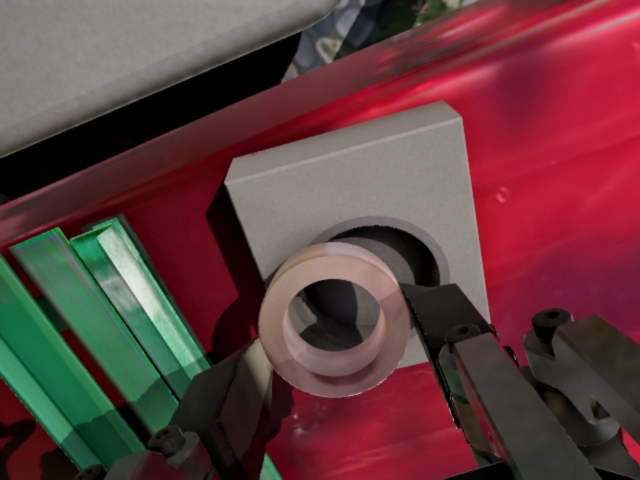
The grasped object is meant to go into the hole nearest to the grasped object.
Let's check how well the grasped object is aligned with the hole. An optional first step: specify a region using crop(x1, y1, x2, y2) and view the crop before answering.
crop(130, 120, 490, 480)
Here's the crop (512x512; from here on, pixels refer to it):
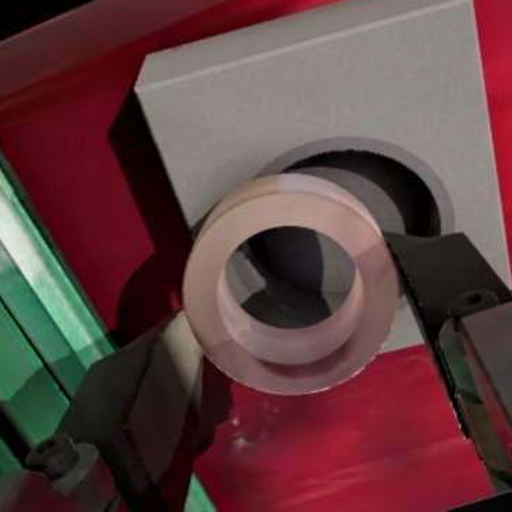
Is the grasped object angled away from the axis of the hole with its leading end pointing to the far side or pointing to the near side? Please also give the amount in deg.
17.0° to the far side
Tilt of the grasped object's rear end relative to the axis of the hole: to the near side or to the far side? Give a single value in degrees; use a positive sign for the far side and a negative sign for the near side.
-17.0
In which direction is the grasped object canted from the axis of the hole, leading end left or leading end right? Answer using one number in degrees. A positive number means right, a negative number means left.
0.9
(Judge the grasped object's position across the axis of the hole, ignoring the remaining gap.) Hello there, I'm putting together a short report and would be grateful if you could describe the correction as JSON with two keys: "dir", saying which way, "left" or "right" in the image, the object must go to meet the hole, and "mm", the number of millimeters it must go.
{"dir": "right", "mm": 12}
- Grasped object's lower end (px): (290,268)
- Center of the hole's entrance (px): (341,239)
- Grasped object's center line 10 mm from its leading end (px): (290,284)
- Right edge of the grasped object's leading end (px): (386,253)
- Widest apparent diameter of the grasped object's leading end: 194 px
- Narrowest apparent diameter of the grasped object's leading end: 183 px
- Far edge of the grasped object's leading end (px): (304,356)
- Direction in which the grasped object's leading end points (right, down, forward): [0.03, -0.20, 0.98]
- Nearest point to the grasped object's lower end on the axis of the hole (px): (347,263)
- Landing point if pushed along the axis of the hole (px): (287,243)
